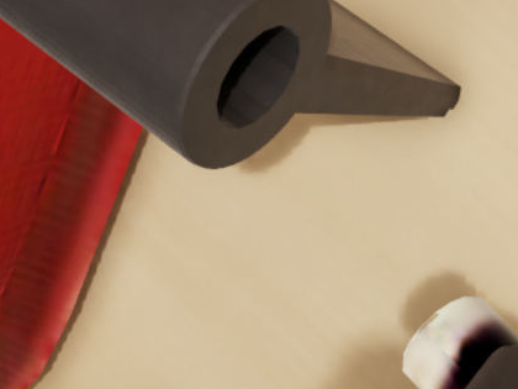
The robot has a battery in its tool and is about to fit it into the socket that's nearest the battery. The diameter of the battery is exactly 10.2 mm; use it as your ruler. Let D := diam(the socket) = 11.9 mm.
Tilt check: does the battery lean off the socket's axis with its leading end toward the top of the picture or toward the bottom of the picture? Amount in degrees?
up, 8°
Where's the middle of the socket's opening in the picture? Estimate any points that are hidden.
x=258, y=78
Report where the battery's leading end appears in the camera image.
x=434, y=326
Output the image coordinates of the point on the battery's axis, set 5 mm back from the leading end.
x=467, y=361
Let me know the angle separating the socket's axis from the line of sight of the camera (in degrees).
61°
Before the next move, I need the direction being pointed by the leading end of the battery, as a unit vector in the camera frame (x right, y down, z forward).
[-0.62, -0.68, 0.39]
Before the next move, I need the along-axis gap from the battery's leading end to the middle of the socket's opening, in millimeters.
31.4 mm
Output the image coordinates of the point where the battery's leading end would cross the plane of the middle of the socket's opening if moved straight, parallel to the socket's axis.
x=204, y=153
